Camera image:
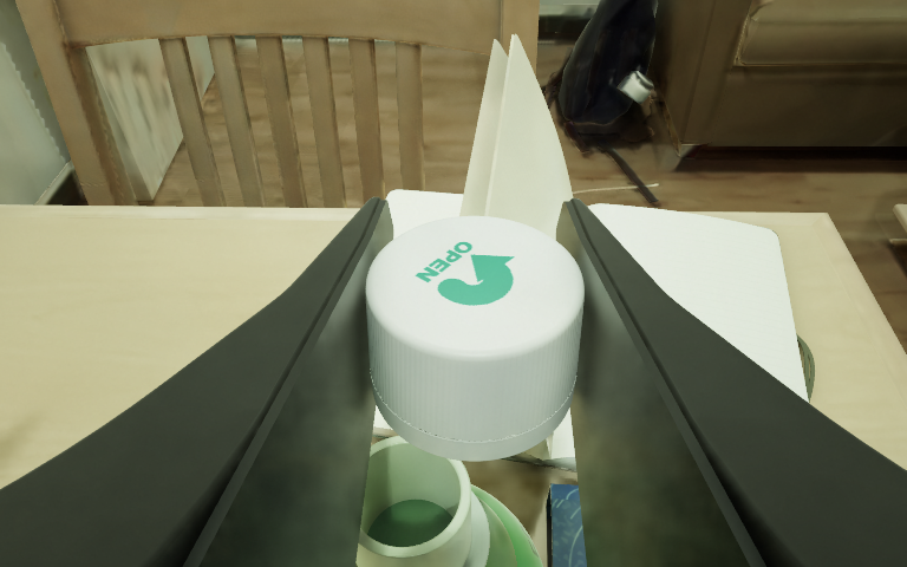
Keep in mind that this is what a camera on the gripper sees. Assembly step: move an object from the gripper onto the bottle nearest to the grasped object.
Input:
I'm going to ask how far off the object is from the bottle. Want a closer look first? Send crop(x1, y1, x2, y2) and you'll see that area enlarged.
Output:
crop(270, 147, 690, 567)
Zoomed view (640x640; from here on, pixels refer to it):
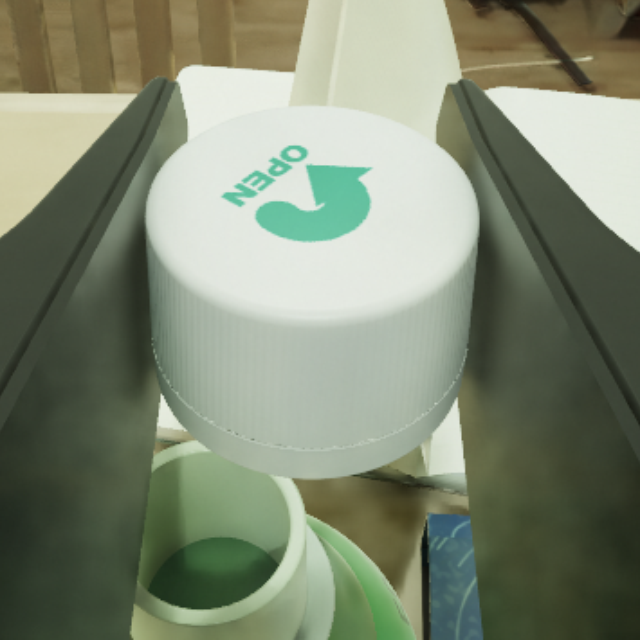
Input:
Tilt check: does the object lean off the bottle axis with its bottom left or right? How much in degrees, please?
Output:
Left, 1.2°
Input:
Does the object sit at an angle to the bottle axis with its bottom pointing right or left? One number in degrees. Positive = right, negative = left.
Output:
-1.2
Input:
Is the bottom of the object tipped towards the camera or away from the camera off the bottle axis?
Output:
Towards
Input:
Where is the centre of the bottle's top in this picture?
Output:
(205, 525)
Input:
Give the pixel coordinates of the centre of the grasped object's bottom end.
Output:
(308, 350)
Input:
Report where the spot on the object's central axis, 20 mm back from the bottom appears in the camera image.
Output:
(311, 200)
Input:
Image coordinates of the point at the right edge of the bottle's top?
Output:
(307, 516)
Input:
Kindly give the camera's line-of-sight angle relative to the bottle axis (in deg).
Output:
27.6°
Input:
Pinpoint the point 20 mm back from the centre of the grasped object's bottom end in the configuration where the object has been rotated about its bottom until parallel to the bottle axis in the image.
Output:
(309, 213)
